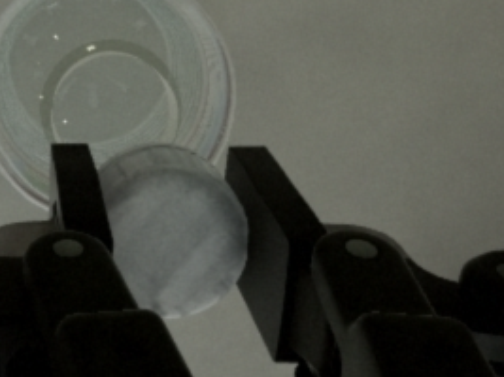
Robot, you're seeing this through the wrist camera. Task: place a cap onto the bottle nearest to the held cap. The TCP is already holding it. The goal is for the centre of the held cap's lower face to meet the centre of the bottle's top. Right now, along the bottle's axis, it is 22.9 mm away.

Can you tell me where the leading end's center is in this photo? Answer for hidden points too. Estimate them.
[155, 216]
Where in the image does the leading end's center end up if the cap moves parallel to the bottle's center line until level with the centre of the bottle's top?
[145, 191]
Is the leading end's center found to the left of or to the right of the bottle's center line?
right
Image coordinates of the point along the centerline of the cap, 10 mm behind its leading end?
[165, 236]
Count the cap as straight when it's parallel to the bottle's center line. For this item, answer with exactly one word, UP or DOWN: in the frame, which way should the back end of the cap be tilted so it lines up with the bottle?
UP
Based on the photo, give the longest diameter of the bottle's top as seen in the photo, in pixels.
143
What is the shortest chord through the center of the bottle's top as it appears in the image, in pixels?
141
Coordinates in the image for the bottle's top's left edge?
[39, 109]
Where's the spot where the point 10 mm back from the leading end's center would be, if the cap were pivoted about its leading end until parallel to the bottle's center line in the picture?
[161, 228]
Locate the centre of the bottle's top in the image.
[110, 110]
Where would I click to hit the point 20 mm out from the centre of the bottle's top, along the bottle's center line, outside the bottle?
[116, 121]
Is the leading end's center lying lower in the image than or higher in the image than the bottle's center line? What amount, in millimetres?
17 mm lower
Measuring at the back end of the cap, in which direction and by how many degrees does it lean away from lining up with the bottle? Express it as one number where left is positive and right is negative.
-4°
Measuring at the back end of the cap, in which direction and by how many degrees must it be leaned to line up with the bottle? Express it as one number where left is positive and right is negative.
+4°
